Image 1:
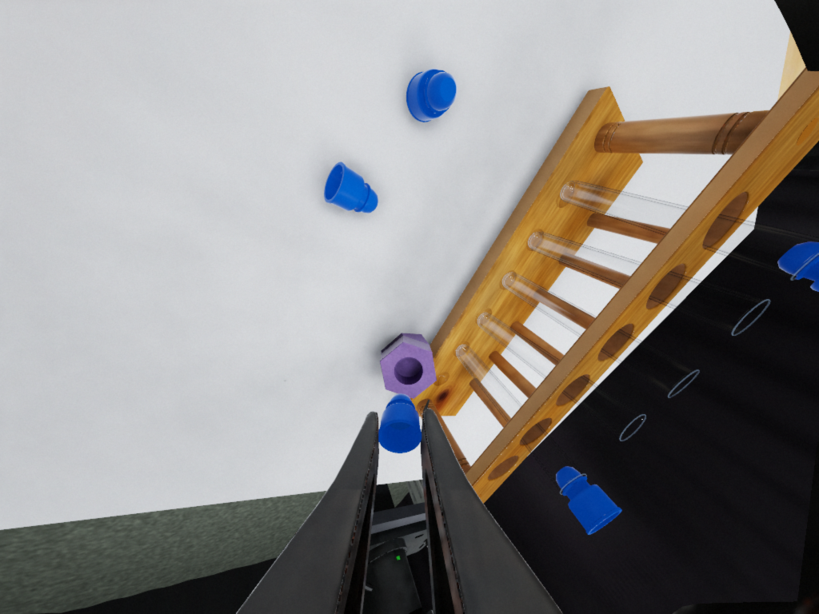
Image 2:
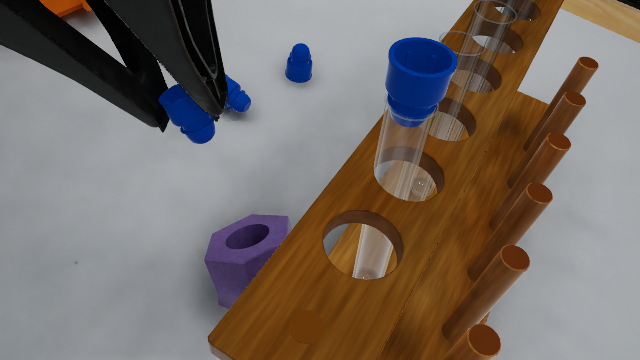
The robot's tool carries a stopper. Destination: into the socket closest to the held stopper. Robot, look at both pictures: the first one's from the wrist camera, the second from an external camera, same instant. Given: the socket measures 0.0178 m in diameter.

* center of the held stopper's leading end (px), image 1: (400, 400)
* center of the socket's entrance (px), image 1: (408, 371)
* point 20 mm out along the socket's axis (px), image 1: (409, 385)
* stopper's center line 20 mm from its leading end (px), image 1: (399, 437)
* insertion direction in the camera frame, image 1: [-0.03, -0.13, 0.99]
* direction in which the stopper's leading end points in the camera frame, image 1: [-0.02, -0.33, 0.94]
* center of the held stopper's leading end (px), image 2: (204, 138)
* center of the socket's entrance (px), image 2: (247, 236)
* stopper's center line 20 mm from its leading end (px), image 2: (181, 90)
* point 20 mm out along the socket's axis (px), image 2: (231, 191)
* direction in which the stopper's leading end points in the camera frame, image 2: [0.27, 0.77, 0.57]
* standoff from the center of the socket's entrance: 4.13 cm
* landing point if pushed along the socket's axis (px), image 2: (239, 233)
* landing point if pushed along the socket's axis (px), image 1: (401, 366)
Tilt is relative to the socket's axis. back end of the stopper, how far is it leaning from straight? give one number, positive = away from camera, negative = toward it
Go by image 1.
+12°
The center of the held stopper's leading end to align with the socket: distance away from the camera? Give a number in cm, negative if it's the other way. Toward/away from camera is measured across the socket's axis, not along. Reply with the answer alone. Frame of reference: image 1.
+0.30
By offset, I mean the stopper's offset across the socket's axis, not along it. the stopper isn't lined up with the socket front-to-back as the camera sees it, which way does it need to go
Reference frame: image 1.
back, away from the camera
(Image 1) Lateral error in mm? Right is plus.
-4.4 mm
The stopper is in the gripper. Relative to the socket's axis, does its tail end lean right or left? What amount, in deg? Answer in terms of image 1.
left, 1°
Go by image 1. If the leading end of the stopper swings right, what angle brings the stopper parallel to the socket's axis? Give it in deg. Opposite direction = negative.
-1
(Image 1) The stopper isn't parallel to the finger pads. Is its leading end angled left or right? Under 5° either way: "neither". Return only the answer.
neither
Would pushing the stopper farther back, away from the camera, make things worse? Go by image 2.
Yes
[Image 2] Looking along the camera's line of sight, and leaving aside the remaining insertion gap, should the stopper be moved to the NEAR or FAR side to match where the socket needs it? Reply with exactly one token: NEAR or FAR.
NEAR
